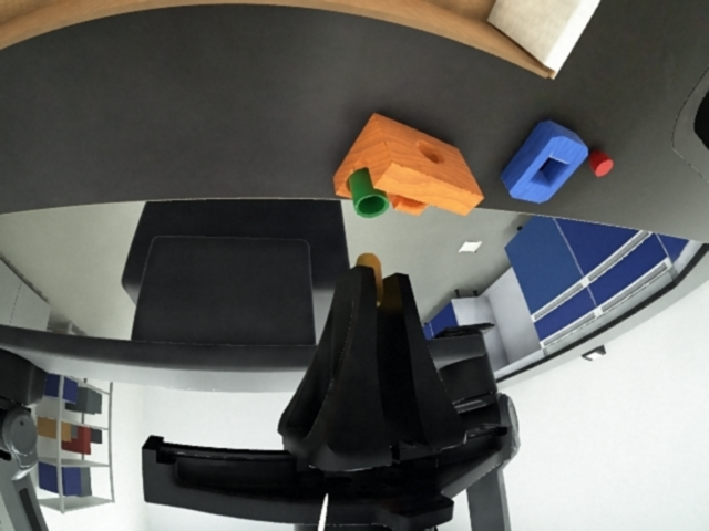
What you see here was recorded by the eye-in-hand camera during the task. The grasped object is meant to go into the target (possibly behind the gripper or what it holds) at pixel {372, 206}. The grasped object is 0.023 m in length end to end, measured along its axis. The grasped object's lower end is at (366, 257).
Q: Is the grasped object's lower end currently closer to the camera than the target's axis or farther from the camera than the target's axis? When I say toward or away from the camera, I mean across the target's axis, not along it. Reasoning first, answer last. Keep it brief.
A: Leading end at (366, 257), target at (372, 206)
Gap along the axis ≈ 30.2 mm
Pushed straight in, it lands at (356, 207)
Its miss has a component of 3.0 px closer to the camera
Scale that way ≈ 1.27 px/mm
Offset = 3.0 / 1.27 = 2.4 mm
Answer: Closer

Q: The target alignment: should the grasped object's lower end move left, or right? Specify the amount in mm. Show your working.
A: Leading end at (366, 257), target at (372, 206)
Gap along the axis ≈ 30.2 mm
Pushed straight in, it lands at (356, 207)
Its miss has a component of 14.8 px left
Scale that way ≈ 1.98 px/mm
Offset = 14.8 / 1.98 = 7.5 mm
Answer: Right, 7.5 mm

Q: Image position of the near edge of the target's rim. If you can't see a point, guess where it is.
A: (370, 197)

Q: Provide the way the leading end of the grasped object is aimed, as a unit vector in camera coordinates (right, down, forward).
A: [-0.05, -0.88, 0.48]
